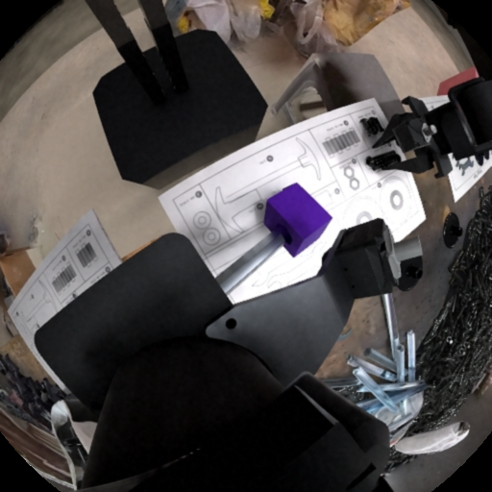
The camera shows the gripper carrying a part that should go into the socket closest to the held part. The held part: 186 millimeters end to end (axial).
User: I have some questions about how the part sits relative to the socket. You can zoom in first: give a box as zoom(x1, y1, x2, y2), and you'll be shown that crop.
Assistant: zoom(210, 190, 310, 290)
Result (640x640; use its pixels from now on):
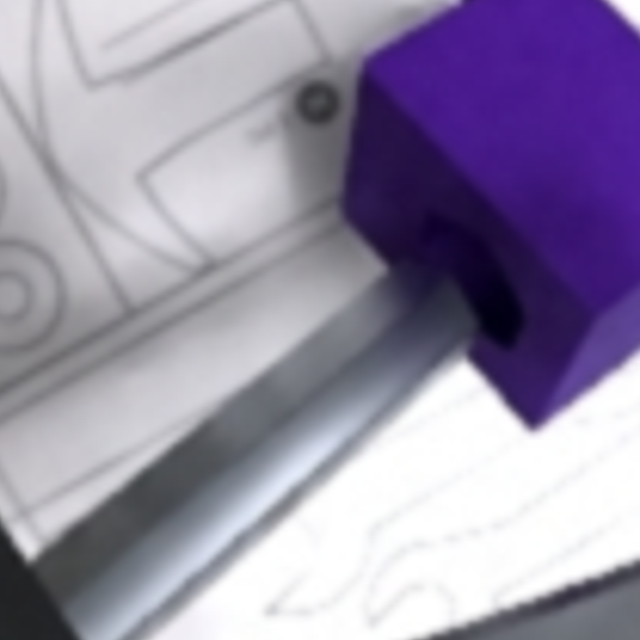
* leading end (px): (433, 308)
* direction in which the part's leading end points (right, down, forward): [0.69, -0.54, 0.49]
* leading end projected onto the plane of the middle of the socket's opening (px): (456, 292)

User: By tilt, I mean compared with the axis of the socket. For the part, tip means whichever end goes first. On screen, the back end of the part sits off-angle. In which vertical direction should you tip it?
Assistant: Up

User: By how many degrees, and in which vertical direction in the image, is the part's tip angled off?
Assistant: 5.0° up

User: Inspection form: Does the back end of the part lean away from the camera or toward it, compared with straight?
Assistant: The back end leans 14.7° toward the camera.

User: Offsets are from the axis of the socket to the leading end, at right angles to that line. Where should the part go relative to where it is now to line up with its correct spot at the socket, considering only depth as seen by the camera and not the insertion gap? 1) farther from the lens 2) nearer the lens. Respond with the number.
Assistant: 2

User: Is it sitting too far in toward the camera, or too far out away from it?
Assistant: Too far out away from it
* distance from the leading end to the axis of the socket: 0.70 cm
